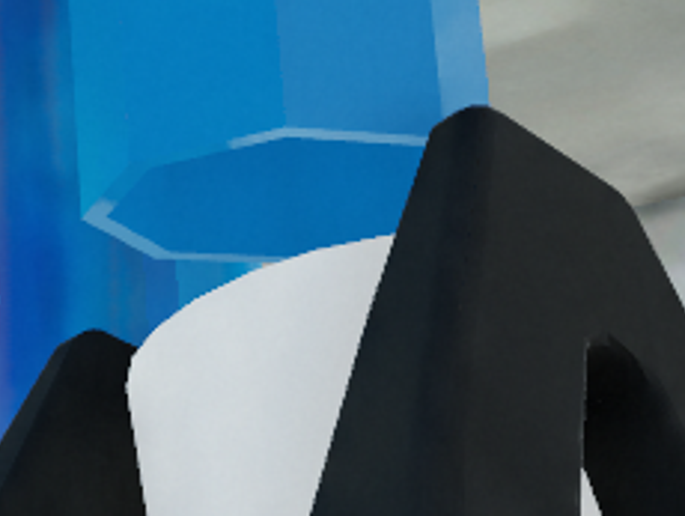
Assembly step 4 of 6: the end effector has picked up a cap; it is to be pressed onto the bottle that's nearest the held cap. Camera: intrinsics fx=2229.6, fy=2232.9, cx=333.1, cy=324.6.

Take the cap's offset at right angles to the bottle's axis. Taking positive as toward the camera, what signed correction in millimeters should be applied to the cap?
+5.0 mm
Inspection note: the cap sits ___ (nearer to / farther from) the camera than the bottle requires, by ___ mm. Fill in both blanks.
Farther from, 5.0 mm
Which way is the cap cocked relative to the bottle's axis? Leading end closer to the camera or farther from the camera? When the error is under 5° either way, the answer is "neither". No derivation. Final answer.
farther
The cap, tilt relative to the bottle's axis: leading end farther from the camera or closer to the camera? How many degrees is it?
8° farther
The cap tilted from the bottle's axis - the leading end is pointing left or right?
left
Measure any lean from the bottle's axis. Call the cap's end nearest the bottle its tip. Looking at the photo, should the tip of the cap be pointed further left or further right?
It should be pointed further right.
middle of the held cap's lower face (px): [371, 348]
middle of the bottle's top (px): [290, 201]
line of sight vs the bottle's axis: 71°
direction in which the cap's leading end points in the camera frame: [-0.18, -0.90, 0.41]
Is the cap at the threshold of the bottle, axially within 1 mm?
no
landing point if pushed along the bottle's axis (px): [360, 221]
